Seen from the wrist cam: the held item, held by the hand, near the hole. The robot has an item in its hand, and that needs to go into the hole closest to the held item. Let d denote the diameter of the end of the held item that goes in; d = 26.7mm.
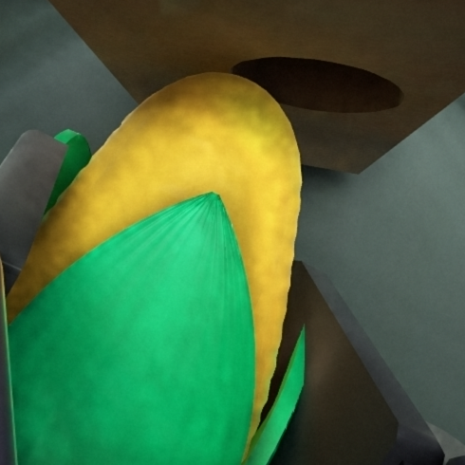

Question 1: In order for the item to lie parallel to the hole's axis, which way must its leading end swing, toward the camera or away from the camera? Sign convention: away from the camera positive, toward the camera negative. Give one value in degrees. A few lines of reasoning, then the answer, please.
If it were straight, the item would be seen about 74° from end-on
It's seen about 72° from end-on
Its tail end leans 74 - 72 = 2° toward the camera, so its leading end points away from the camera
Answer: -2
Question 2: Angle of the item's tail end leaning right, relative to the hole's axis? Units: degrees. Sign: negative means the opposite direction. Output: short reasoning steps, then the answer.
Leading end at (243, 81)
50 mm back along its center line: (108, 410)
If it were straight, that would be at (178, 429)
The difference has a component of 70.4 px left
At about 7.37 px/mm, that's 70.4 / 7.37 = 9.6 mm
Its tail end leans asin(9.6 / 50) = 11° that way, so its leading end points right
Answer: -11
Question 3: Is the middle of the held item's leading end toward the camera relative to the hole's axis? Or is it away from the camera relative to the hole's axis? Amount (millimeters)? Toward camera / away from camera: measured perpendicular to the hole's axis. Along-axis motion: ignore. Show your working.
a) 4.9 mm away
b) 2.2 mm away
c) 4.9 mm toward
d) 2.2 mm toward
Leading end at (243, 81), hole at (313, 88)
Gap along the axis ≈ 1.3 mm
Pushed straight in, it lands at (245, 73)
Its miss has a component of 4.0 px toward the camera
Scale that way ≈ 1.83 px/mm
Offset = 4.0 / 1.83 = 2.2 mm
Answer: d
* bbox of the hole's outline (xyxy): [228, 57, 404, 112]
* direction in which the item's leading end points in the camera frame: [0.38, -0.89, 0.25]
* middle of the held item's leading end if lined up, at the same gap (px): (311, 96)
